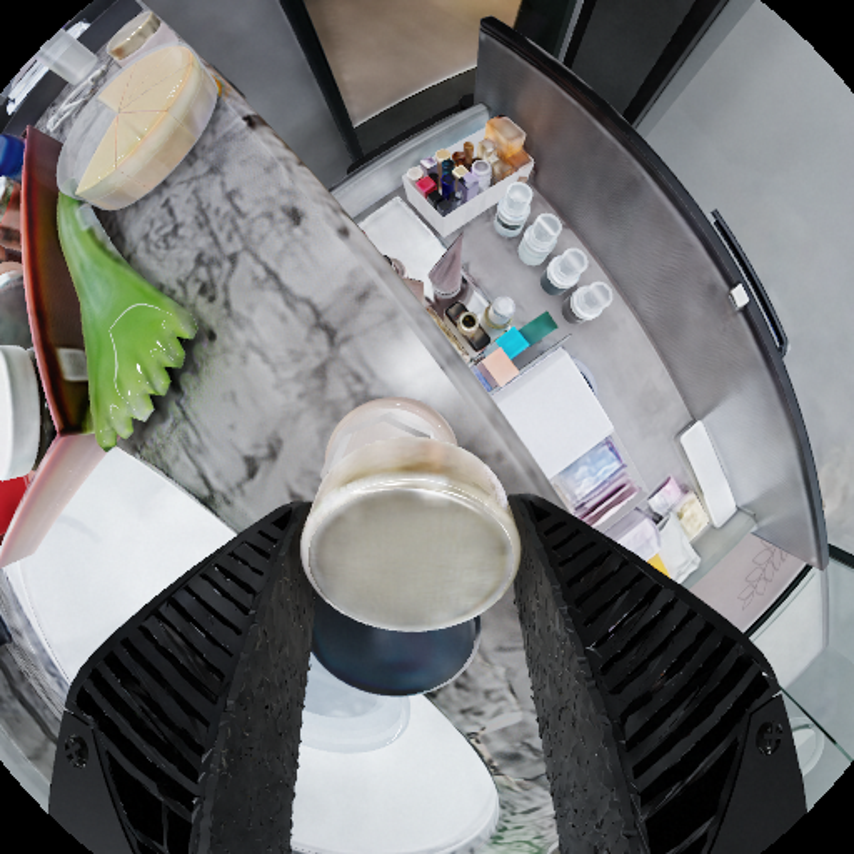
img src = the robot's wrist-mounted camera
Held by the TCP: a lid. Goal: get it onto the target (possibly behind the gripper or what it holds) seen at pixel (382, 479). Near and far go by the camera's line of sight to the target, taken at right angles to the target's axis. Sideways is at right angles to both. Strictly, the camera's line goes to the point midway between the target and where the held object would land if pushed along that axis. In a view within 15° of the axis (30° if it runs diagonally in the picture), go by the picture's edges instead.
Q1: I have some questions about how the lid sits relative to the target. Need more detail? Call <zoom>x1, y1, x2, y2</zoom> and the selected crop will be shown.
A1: <zoom>240, 340, 570, 670</zoom>
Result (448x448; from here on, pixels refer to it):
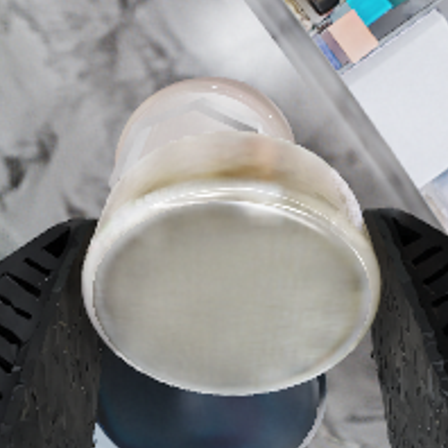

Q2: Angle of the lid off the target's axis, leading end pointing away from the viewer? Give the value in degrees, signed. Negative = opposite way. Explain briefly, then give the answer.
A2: Leading end at [232, 243]
10 mm back along its center line: [231, 296]
If it were straight, that would be at [223, 272]
The difference has a component of 20.6 px away from the viewer
At about 7.83 px/mm, that's 20.6 / 7.83 = 2.6 mm
Its tail end leans asin(2.6 / 10) = 15° that way, so its leading end points toward the viewer
Answer: -15

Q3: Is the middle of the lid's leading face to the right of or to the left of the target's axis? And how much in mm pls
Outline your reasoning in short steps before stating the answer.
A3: Leading end at [232, 243], target at [192, 188]
Gap along the axis ≈ 16.8 mm
Pushed straight on, it lands at [241, 209]
Its miss has a component of 53.2 px to the right
Scale that way ≈ 6.11 px/mm
Offset = 53.2 / 6.11 = 8.7 mm
Answer: 8.7 mm right

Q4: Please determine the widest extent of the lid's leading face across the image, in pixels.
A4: 257

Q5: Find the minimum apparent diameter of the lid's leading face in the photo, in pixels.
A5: 202

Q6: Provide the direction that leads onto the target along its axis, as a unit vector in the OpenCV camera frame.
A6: [0.05, -0.09, 0.99]

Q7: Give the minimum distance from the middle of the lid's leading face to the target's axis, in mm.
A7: 8.7
